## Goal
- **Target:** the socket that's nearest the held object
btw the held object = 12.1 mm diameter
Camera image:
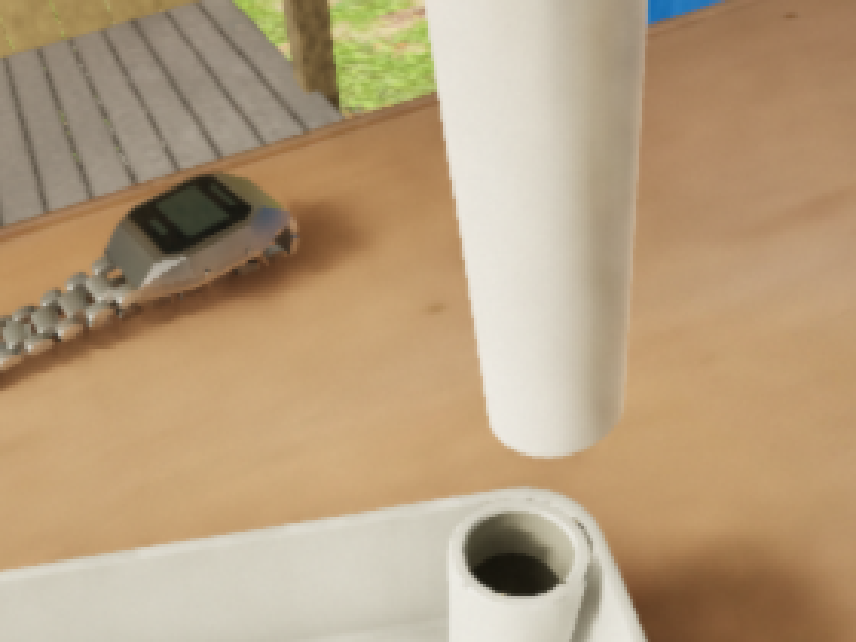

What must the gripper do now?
Swing the held object's top 8° right and 3° away from the camera, pivoting on its bottom. Move the held object 1.4 mm left and 2.7 mm towards the camera. Then guide it straight in.

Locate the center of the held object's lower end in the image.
[554, 410]

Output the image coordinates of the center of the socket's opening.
[519, 550]

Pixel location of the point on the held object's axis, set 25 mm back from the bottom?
[540, 133]

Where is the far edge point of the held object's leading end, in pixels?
[560, 365]

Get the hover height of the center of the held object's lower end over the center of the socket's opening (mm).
18.9 mm

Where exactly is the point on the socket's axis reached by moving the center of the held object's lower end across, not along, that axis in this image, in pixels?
[535, 428]

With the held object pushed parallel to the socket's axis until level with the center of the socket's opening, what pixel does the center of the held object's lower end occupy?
[534, 533]
